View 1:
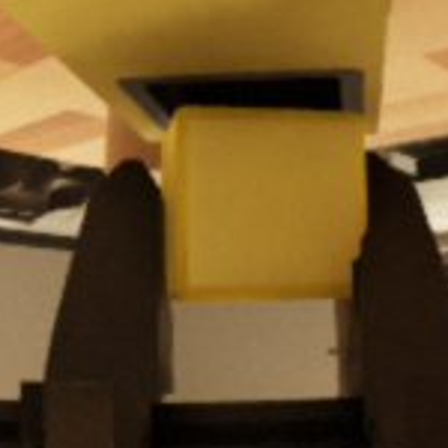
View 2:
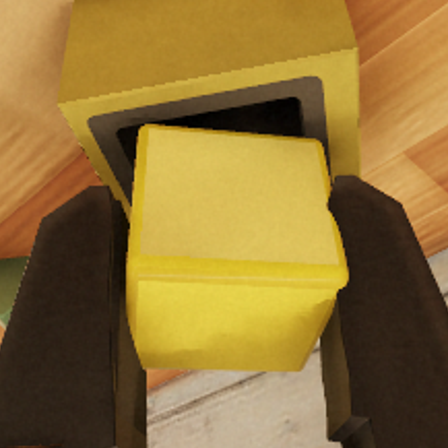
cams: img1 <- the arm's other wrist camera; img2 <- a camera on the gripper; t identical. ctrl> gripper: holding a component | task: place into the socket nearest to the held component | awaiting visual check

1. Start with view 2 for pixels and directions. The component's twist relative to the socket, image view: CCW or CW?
CW
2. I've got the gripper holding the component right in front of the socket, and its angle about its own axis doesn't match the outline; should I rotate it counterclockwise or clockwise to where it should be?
Rotate it 19° counterclockwise.
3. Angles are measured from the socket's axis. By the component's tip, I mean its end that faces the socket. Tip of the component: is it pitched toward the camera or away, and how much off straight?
Away, 3°
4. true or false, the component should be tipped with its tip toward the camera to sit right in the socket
true
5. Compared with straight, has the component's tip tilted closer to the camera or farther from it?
Farther from the camera.
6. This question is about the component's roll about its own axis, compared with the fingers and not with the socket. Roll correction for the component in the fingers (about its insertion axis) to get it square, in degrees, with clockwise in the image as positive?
-10°
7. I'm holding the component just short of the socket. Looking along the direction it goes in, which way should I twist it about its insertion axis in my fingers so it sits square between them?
Counterclockwise
